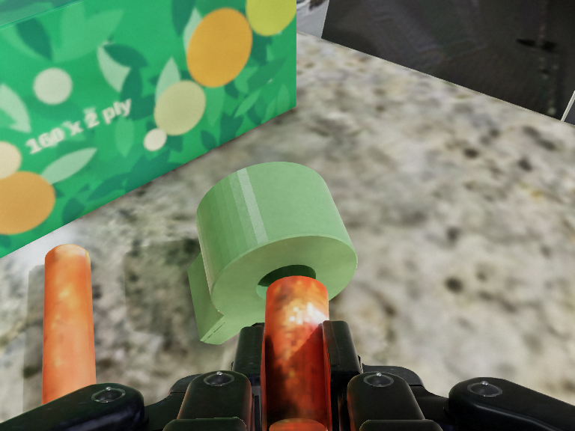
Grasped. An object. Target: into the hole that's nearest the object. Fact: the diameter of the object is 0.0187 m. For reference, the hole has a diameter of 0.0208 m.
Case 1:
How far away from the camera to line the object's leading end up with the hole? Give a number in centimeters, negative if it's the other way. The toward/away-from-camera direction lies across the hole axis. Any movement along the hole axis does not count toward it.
1.29
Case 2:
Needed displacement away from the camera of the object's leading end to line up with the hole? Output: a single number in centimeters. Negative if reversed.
1.29
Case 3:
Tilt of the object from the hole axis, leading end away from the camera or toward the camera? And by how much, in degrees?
away, 8 degrees
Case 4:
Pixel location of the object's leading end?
(296, 295)
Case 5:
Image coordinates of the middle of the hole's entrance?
(286, 283)
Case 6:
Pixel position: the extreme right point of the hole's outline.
(316, 273)
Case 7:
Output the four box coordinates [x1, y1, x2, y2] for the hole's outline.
[256, 264, 316, 300]
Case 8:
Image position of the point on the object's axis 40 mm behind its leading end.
(297, 427)
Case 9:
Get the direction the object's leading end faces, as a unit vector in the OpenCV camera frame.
[0.01, -0.71, 0.71]
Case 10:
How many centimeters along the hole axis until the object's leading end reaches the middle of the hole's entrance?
1.27 cm
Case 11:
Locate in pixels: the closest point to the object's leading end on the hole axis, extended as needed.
(296, 316)
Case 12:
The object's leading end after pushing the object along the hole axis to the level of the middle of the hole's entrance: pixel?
(285, 261)
